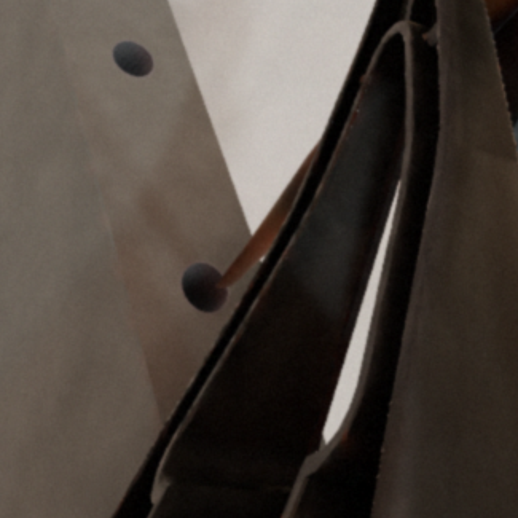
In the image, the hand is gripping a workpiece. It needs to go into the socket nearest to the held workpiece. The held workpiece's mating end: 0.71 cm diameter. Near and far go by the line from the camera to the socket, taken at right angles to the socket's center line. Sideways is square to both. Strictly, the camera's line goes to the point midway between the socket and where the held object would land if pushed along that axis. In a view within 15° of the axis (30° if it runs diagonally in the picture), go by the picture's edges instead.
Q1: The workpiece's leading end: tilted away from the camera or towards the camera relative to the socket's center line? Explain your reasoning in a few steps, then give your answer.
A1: If it were straight, the workpiece would be seen about 45° from end-on
It's seen about 36° from end-on
Its tail end leans 45 - 36 = 9° towards the camera, so its leading end points away from the camera
So: away
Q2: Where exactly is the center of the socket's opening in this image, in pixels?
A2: [205, 287]
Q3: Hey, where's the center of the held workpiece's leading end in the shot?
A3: [224, 285]
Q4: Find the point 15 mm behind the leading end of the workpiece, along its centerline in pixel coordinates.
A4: [266, 237]
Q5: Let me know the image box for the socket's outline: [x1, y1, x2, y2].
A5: [181, 262, 227, 312]
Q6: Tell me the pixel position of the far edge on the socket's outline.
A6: [219, 271]
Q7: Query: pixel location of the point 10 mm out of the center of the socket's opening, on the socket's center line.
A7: [238, 250]
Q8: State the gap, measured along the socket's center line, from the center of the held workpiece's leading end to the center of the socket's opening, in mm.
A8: 3.3 mm
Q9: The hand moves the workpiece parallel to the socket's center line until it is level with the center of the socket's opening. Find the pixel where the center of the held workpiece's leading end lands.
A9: [213, 297]
